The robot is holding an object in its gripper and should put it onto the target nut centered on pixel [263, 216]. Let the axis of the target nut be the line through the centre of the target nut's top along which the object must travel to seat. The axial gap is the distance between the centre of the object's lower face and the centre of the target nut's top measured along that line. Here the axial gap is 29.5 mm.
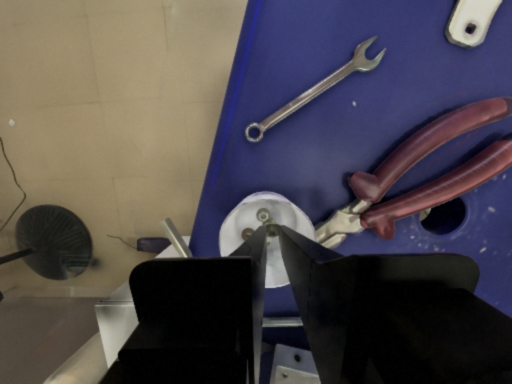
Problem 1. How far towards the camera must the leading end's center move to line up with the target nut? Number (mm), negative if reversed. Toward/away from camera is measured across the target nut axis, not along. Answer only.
-0.6
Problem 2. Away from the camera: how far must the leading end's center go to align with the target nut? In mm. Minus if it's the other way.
+0.6
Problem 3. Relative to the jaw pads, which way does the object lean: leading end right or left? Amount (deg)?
Unclear from this view: probably between 11.0° left and 21.0° right. I'd look again from closer, or from another side.
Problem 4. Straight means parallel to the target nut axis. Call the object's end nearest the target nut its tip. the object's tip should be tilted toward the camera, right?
no
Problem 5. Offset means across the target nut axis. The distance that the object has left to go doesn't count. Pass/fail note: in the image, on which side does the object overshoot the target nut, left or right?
Right
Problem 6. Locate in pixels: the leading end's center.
(271, 227)
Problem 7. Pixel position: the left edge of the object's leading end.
(262, 228)
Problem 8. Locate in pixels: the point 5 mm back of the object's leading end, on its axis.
(272, 234)
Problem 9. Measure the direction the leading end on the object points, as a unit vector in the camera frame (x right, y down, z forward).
[-0.01, -0.71, 0.70]
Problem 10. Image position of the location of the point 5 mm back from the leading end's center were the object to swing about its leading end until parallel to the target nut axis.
(272, 230)
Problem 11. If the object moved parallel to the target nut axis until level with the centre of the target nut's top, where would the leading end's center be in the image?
(269, 215)
